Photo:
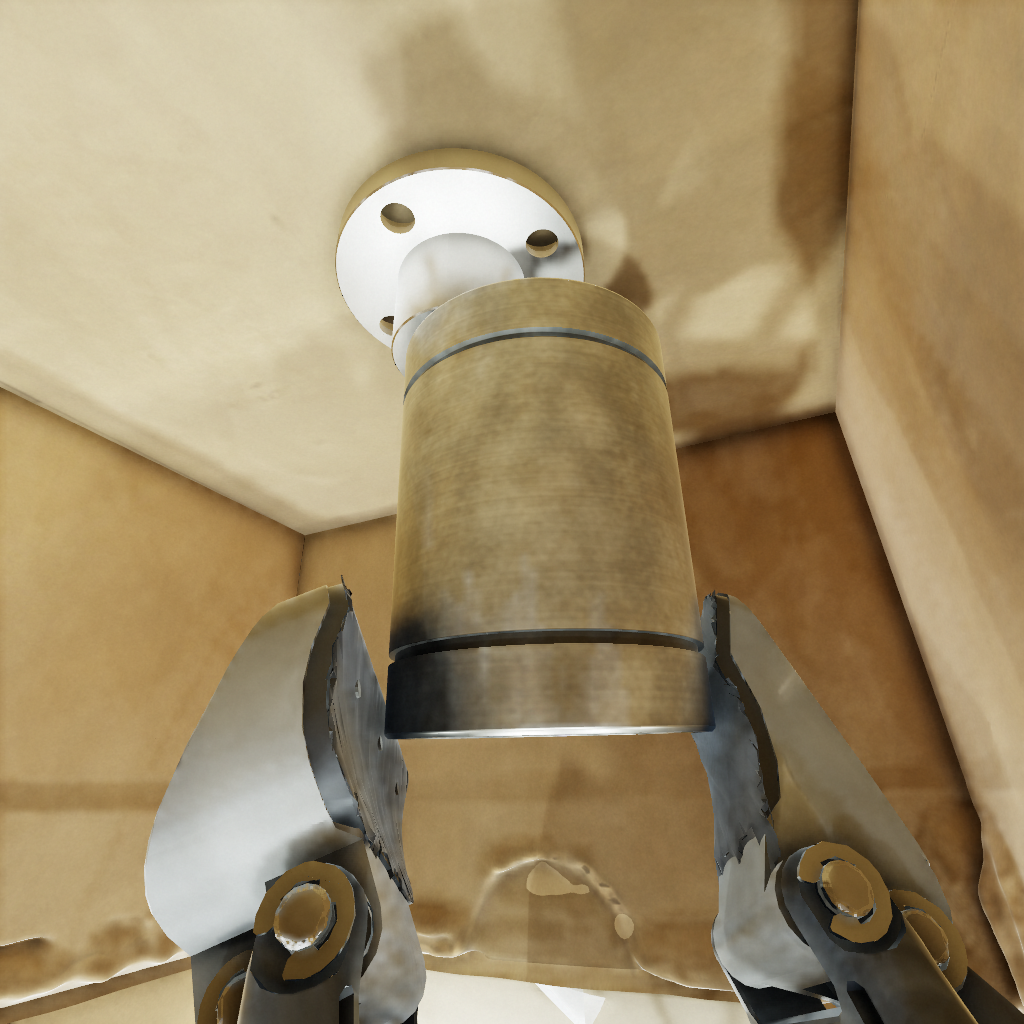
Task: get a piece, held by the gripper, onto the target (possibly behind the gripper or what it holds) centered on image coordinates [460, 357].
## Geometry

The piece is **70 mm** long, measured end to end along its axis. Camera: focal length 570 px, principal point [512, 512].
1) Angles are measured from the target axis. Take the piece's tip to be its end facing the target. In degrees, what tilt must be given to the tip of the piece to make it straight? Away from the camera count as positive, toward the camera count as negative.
+4°
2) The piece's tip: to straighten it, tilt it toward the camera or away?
Away, by 4°.
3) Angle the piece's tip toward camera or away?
away
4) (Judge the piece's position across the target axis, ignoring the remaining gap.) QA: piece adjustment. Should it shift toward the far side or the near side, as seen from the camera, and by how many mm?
Far side, 1 mm
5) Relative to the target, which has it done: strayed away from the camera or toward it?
toward
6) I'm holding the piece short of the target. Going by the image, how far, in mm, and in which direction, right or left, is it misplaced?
15 mm, right
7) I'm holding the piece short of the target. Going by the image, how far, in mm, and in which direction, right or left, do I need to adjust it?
15 mm, left
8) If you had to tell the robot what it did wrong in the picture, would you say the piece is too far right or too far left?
I'd say it's too far right.
